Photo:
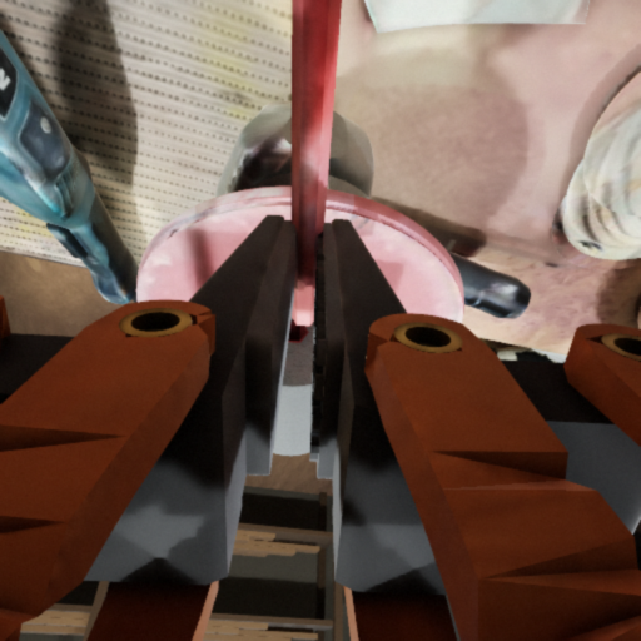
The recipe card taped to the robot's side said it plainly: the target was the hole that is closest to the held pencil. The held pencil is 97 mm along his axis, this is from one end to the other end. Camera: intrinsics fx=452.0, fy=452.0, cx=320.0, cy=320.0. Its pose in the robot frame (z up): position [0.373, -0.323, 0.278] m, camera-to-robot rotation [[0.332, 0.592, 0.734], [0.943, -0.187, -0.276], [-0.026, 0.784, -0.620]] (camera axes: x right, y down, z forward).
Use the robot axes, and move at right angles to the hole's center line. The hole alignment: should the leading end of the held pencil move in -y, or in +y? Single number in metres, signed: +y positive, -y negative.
-0.0030

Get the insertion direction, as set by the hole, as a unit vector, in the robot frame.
[0.92, -0.39, 0.00]

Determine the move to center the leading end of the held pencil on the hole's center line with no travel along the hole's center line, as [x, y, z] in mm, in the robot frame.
[-1.2, -3.0, -3.7]

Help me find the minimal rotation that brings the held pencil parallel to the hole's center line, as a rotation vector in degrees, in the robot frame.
[0, 0, 0]

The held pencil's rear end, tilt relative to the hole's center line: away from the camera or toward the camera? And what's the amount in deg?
Toward, 0.4°

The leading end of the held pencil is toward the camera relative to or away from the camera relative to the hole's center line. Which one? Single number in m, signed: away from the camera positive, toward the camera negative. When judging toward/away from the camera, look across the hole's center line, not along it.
-0.0038

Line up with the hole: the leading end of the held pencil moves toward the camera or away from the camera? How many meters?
Away, 0.0038 m

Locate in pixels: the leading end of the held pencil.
(303, 316)

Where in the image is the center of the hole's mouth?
(293, 331)

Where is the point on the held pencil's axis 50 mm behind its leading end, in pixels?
(310, 162)

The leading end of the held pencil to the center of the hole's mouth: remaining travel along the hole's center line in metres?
0.0123 m

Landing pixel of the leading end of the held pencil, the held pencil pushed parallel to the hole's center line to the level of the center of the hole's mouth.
(302, 341)
